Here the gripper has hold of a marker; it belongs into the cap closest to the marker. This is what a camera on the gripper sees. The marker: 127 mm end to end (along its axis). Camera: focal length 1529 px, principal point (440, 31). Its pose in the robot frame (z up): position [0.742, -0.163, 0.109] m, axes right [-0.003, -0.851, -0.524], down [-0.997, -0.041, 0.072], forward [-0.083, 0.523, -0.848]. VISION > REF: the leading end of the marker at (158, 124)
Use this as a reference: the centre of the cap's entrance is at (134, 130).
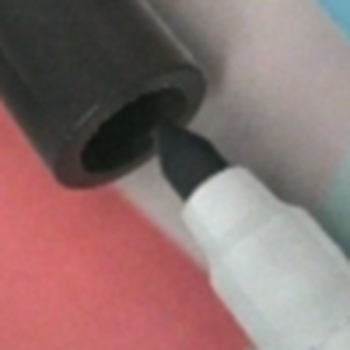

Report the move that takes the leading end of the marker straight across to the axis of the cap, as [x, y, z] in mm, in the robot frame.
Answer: [-1.5, 1.4, 0.6]
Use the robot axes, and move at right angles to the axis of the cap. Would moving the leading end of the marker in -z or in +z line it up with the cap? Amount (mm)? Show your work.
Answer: Move right ≈ -2.0 mm, along [0.59, -0.54, -0.61]
Move away from the camera ≈ 0.8 mm, along [-0.45, 0.41, -0.79]
z: -2.0 × -0.61 + 0.8 × -0.79 = 0.6 mm
Final answer: 0.6 mm +z
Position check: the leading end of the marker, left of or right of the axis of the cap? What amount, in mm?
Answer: 2.0 mm right
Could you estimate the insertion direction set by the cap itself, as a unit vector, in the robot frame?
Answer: [0.68, 0.74, 0.00]
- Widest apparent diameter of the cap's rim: 124 px
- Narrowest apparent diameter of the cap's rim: 49 px
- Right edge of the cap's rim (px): (183, 92)
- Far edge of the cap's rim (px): (149, 149)
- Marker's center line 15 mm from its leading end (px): (259, 249)
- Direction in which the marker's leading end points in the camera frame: [-0.64, -0.69, 0.34]
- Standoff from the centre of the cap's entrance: 1.3 mm
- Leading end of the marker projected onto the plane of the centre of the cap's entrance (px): (150, 113)
